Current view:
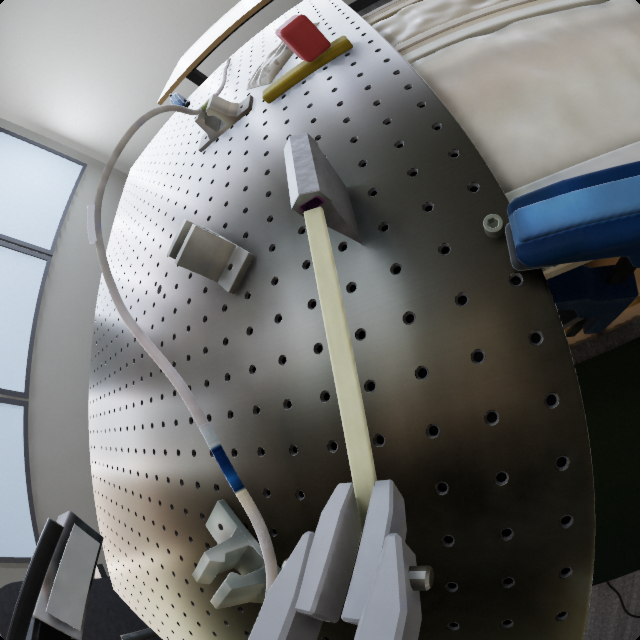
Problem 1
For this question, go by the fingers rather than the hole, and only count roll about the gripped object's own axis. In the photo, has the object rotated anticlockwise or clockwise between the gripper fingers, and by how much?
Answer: It has rotated 13° clockwise between the fingers.
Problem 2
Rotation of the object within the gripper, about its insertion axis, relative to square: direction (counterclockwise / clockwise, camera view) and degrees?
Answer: clockwise, 13°
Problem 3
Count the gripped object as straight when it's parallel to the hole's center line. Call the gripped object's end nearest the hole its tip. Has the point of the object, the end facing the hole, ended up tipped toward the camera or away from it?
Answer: Toward the camera
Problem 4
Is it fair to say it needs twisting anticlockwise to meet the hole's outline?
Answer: Yes
